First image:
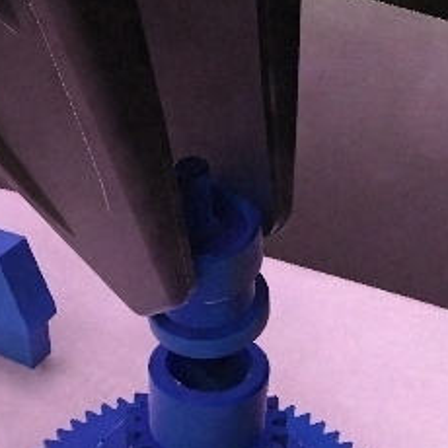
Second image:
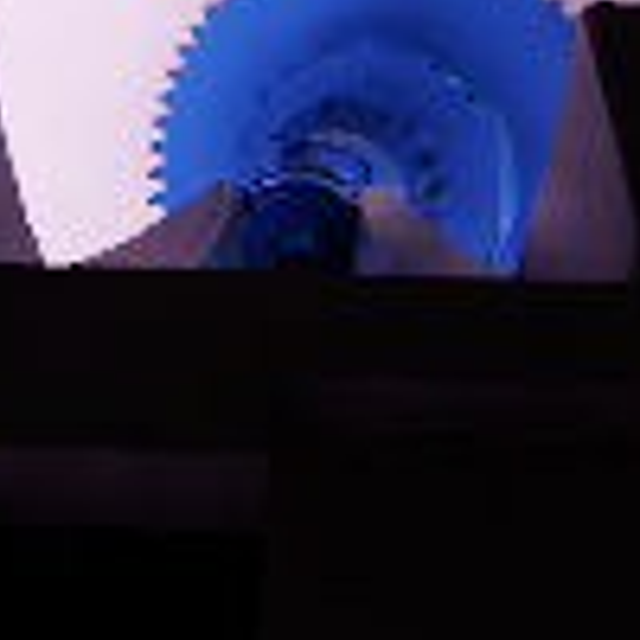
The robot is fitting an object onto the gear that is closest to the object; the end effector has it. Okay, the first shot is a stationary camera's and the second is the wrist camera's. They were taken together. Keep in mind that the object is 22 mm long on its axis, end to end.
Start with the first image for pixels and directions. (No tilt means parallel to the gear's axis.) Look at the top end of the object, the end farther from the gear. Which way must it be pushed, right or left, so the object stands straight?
Right
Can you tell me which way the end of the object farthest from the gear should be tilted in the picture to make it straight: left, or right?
Right
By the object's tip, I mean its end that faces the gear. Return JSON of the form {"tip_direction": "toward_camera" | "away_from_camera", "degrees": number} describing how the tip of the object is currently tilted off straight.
{"tip_direction": "away_from_camera", "degrees": 12.3}
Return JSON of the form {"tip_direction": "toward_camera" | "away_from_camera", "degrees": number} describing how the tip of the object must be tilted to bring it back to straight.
{"tip_direction": "toward_camera", "degrees": 12.3}
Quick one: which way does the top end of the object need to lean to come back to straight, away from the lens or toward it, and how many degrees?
Away from the lens, 12.3°
